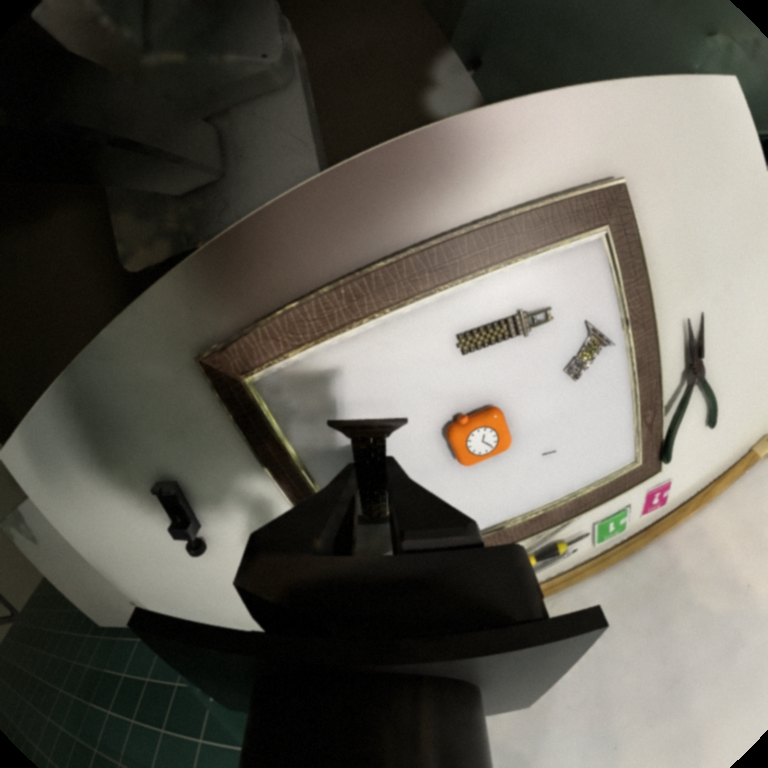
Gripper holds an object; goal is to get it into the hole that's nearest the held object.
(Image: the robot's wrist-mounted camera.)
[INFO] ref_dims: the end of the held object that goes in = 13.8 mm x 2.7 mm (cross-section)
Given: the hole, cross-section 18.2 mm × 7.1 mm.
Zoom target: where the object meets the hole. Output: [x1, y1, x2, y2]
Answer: [280, 430, 430, 580]
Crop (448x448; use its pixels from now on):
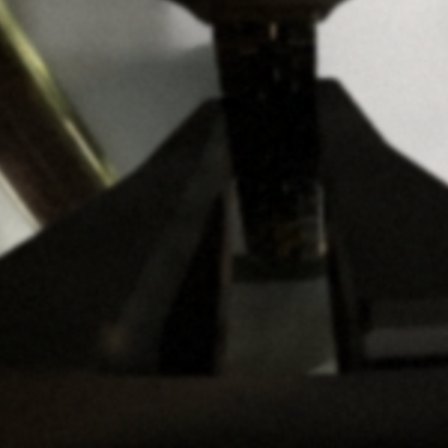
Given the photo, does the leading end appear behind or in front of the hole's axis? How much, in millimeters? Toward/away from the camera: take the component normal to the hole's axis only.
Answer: In front, 2.3 mm
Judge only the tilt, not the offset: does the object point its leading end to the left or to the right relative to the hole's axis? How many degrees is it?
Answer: Left, 2°
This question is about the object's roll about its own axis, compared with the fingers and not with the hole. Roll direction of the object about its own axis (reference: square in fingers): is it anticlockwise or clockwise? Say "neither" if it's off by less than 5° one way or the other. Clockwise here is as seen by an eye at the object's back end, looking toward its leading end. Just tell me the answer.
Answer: neither
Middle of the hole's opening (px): [271, 267]
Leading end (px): [284, 261]
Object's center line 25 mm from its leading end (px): [274, 144]
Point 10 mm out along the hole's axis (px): [265, 224]
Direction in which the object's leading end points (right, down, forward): [0.05, 0.92, 0.39]
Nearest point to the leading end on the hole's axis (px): [270, 254]
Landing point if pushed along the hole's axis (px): [286, 275]
